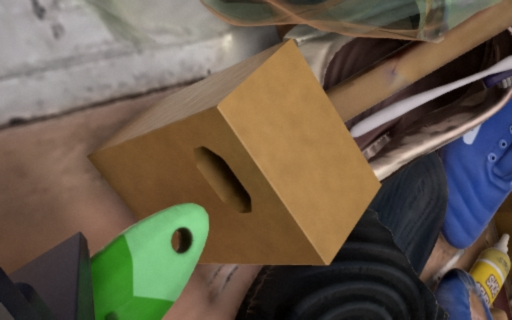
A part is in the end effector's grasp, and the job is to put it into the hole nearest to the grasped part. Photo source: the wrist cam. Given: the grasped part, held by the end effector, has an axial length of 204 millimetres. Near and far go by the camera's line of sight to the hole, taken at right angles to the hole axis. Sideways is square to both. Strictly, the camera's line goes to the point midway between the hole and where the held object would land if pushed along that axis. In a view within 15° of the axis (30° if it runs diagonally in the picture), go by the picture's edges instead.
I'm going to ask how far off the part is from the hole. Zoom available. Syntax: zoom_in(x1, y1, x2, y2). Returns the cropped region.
zoom_in(50, 70, 300, 320)
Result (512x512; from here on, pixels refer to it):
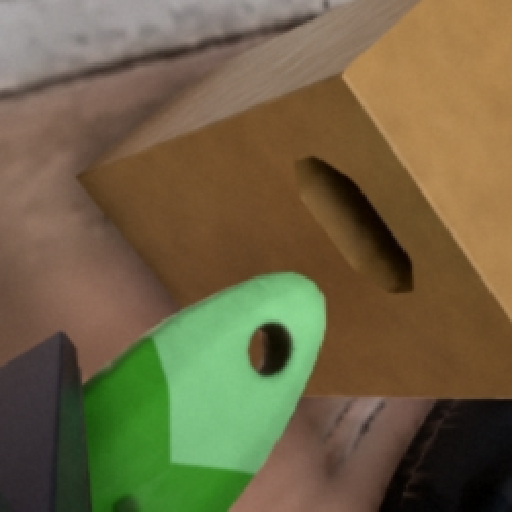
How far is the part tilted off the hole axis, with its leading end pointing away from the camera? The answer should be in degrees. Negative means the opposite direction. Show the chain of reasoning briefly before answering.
Leading end at (311, 288)
30 mm back along its center line: (189, 415)
If it were straight, that would be at (186, 423)
The difference has a component of 6.5 px towards the camera
At about 2.2 px/mm, that's 6.5 / 2.2 = 3.0 mm
Its tail end leans asin(3.0 / 30) = 6° that way, so its leading end points away from the camera
Answer: 6
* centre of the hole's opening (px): (353, 227)
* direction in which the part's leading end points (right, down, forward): [0.52, -0.55, 0.65]
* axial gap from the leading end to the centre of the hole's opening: 14.1 mm
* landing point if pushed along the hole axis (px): (362, 233)
